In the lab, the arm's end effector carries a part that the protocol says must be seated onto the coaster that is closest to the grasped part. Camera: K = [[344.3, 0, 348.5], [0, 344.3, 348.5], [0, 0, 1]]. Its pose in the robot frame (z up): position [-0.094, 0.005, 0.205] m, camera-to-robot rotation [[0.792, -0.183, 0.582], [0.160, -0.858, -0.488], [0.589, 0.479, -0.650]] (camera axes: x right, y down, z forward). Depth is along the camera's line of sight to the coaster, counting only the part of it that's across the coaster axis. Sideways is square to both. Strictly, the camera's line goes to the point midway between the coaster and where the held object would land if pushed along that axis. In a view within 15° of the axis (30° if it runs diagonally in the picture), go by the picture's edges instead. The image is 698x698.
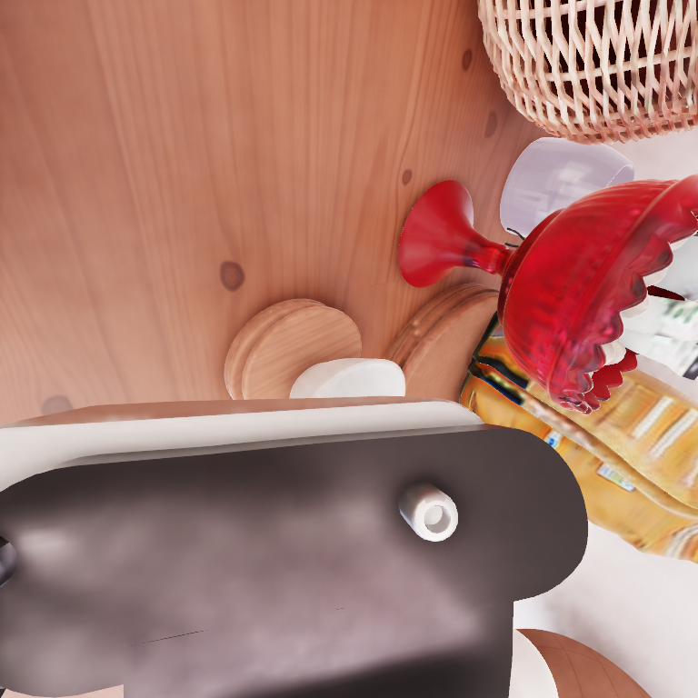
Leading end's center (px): [316, 388]
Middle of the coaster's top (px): [309, 371]
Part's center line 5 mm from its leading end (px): [320, 392]
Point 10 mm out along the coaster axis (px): [317, 379]
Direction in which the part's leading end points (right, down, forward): [-0.60, -0.49, 0.64]
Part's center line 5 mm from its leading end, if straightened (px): [320, 392]
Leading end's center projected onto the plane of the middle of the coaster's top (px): [310, 381]
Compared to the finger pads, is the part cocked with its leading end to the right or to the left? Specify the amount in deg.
Left, 27 deg
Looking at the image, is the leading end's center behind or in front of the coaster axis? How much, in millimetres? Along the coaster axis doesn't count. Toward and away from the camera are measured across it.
Behind, 7.6 mm
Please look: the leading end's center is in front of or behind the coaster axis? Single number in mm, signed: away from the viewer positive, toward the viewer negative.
7.6
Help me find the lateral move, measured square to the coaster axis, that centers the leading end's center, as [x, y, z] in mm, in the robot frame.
[-1.4, 8.7, 0.0]
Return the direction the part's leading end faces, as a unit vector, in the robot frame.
[-0.01, 0.01, -1.00]
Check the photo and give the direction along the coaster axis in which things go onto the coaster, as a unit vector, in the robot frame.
[0.00, 0.00, -1.00]
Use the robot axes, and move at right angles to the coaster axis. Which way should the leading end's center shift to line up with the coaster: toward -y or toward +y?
+y
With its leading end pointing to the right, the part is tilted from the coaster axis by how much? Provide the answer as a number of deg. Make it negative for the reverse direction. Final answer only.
0
